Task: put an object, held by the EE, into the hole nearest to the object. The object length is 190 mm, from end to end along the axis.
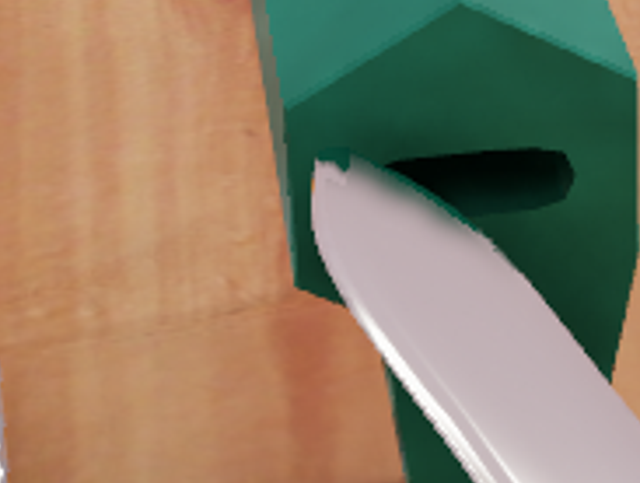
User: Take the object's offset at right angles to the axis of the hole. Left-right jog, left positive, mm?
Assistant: -8.3 mm
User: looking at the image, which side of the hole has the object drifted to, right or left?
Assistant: left
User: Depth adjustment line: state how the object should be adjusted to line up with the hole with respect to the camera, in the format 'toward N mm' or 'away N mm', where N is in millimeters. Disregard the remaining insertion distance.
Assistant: away 5.7 mm
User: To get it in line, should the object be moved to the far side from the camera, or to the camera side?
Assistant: To the far side from the camera, 5.7 mm.
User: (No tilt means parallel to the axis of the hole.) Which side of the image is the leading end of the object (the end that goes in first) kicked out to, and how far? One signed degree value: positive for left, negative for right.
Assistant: 16°
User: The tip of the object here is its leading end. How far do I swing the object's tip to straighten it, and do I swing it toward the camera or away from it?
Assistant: 11°, away from the camera
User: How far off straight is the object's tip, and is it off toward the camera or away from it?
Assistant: 11°, toward the camera
